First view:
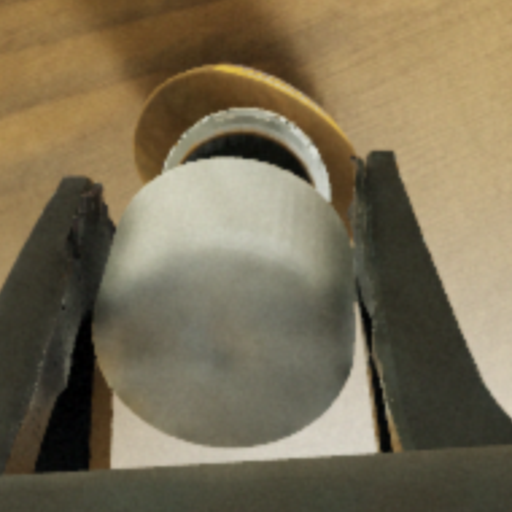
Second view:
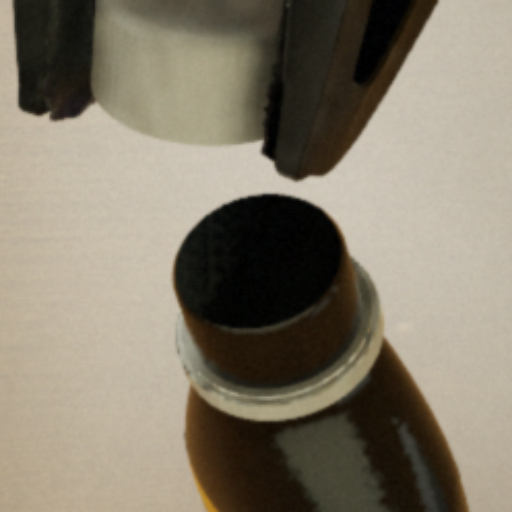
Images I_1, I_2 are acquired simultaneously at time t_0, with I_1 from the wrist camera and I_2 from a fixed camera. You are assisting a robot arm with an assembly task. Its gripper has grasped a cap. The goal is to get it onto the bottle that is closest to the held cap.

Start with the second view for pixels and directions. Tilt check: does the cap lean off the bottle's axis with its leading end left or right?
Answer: Left

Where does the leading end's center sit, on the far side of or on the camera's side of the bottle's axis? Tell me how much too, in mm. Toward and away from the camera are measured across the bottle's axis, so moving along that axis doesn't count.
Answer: Far side, 0.3 mm

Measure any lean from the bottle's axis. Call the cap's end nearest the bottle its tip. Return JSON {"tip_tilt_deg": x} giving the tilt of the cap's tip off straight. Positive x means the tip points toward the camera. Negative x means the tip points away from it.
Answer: {"tip_tilt_deg": 16}

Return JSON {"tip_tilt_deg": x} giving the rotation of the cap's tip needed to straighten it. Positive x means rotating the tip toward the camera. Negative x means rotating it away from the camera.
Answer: {"tip_tilt_deg": -16}

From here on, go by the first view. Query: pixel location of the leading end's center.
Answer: (232, 263)

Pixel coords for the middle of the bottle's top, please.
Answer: (241, 210)

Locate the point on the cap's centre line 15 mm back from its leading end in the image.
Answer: (222, 345)

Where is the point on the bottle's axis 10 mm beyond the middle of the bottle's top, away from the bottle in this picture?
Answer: (239, 221)

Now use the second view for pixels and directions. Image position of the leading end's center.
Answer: (204, 88)

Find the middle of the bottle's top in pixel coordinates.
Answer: (258, 260)

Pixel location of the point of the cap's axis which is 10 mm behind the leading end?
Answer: (208, 22)

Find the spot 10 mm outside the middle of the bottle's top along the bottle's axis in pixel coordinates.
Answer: (244, 217)

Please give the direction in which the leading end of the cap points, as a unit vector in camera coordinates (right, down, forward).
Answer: [-0.03, 0.83, 0.55]

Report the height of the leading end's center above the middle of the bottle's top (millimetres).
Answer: 37.6 mm

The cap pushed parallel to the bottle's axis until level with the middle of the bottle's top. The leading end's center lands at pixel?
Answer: (258, 259)

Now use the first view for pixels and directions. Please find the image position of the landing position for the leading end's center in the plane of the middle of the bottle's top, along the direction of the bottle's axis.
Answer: (242, 211)
